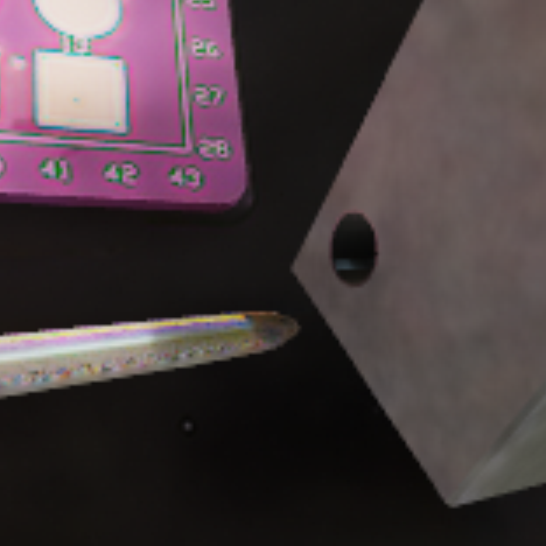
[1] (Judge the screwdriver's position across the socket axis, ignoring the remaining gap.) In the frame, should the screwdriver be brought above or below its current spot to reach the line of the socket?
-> Above

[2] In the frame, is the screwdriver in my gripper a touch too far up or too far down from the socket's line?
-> down

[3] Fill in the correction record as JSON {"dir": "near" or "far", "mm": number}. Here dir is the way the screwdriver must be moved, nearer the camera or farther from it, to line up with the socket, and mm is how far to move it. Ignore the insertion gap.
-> {"dir": "near", "mm": 1.0}

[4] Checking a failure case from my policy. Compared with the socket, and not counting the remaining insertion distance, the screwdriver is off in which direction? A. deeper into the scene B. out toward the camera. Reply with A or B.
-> A

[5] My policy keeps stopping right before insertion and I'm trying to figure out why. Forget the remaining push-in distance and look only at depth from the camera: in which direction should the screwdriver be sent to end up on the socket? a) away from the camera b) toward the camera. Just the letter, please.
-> b

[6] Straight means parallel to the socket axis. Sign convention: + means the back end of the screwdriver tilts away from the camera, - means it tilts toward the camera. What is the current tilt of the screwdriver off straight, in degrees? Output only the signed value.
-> -11

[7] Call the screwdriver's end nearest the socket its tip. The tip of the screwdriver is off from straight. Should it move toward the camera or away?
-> toward
